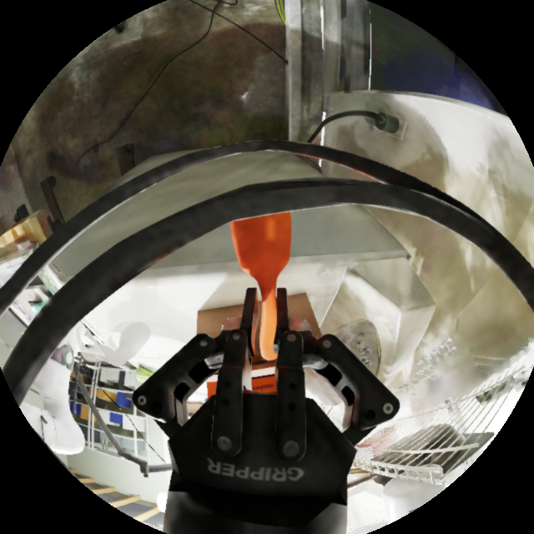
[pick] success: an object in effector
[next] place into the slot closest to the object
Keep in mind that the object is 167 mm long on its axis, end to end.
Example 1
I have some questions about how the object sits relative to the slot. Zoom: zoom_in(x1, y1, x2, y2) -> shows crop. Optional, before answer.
zoom_in(220, 290, 320, 390)
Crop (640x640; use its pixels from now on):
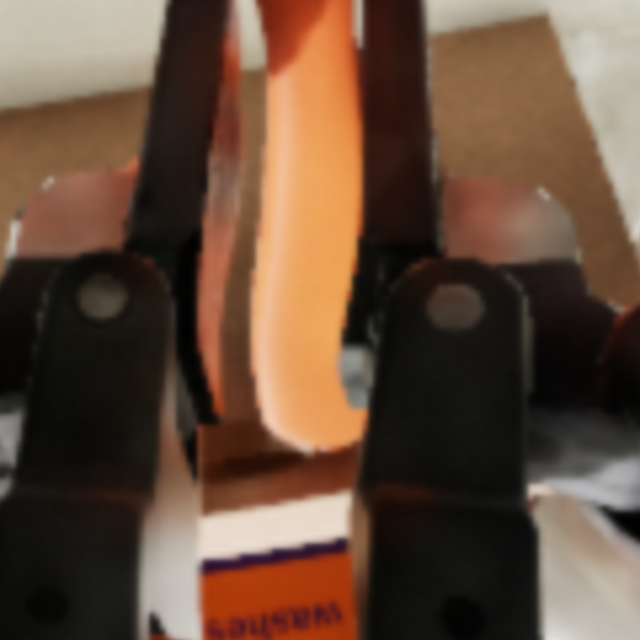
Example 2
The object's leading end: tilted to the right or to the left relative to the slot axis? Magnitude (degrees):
left, 2°
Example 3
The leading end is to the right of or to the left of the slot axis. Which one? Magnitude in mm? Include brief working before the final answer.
Leading end at [332, 432], slot at [238, 449]
Gap along the axis ≈ 2.7 mm
Pushed straight in, it lands at [333, 437]
Its miss has a component of 95.1 px to the right
Scale that way ≈ 5.84 px/mm
Offset = 95.1 / 5.84 = 16.3 mm
Answer: right, 16.3 mm
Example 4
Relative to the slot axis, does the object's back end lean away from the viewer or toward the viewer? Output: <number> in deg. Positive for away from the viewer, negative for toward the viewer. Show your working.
If it were straight, the object would be seen about 19° from end-on
It's seen about 29° from end-on
Its back end leans 29 - 19 = 10° away from the viewer, so its leading end points toward the viewer
Answer: +10
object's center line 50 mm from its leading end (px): [317, 260]
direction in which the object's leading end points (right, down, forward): [0.06, 0.82, 0.57]
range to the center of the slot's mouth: 22.3 cm
